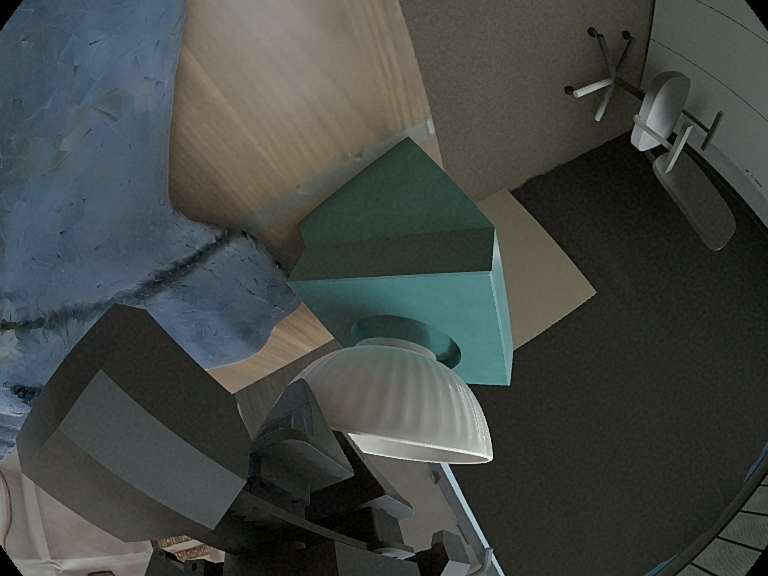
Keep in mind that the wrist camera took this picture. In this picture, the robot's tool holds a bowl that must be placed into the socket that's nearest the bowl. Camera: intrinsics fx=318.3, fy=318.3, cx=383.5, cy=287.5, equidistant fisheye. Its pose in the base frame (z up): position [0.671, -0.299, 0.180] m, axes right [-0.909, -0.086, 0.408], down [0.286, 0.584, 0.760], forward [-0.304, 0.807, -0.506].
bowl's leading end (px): (395, 355)
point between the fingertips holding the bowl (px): (304, 388)
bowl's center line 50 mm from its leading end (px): (382, 426)
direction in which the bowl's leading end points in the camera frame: [0.18, -0.82, 0.54]
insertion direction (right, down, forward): [0.28, -0.76, 0.58]
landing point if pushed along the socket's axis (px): (398, 345)
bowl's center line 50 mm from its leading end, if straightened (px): (374, 423)

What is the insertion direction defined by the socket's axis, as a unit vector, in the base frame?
[-0.65, 0.00, -0.76]

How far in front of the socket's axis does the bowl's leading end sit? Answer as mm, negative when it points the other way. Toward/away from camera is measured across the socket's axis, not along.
1.3

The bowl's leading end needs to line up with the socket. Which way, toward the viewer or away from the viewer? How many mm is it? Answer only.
away, 1.3 mm

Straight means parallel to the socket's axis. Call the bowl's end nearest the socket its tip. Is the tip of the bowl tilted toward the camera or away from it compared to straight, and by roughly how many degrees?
Toward the camera, 3.5°

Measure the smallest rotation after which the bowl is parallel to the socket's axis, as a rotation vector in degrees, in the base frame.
[3, 6, -2]
